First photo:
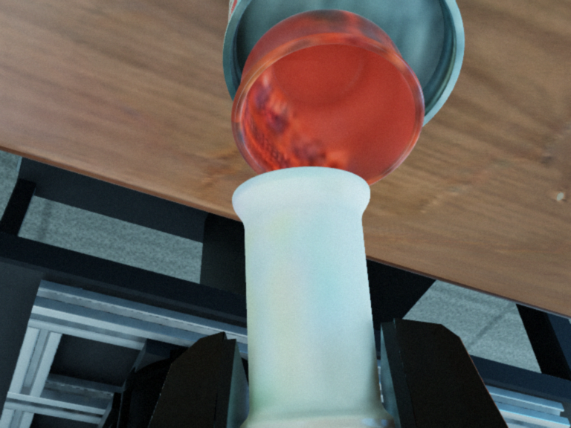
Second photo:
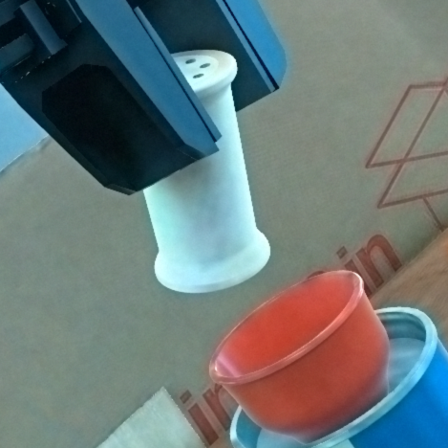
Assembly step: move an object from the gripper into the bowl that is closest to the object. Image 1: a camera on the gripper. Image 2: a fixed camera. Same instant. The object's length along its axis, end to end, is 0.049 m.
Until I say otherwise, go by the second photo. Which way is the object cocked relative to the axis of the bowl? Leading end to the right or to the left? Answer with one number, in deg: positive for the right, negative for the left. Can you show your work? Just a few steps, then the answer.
Leading end at (212, 261)
20 mm back along its center line: (196, 190)
If it were straight, that would be at (167, 196)
The difference has a component of 27.5 px to the right
At about 4.15 px/mm, that's 27.5 / 4.15 = 6.6 mm
Its rear end leans asin(6.6 / 20) = 19° that way, so its leading end points to the left
=> -19
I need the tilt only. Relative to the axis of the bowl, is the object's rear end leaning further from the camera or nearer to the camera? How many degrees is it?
18 degrees nearer
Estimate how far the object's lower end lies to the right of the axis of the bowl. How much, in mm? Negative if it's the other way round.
-5.5
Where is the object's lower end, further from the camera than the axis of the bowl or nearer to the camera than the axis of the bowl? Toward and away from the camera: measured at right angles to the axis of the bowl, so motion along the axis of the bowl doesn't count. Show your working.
The second photo: leading end at (212, 261), bowl at (281, 323)
The first photo: leading end at (300, 195), bowl at (328, 124)
Let g be the gap along the axis, d the offset away from the second photo's camera, and s the offset to the right in the second photo
s ≈ -5.5 mm
In the second photo it looks 22.6 mm out along the axis: 0.94 g + 0.34 d = 22.6
In the first photo it looks -7.9 mm across the axis (right is positive): 0.82 d + 0.57 s = -7.9
Solving: g = 26.1 mm, d = -5.8 mm
=> nearer
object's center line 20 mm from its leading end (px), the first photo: (307, 286)
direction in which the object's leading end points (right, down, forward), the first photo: [-0.05, -0.93, 0.37]
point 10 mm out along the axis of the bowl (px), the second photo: (261, 293)
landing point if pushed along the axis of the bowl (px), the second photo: (268, 341)
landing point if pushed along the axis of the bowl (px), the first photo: (295, 125)
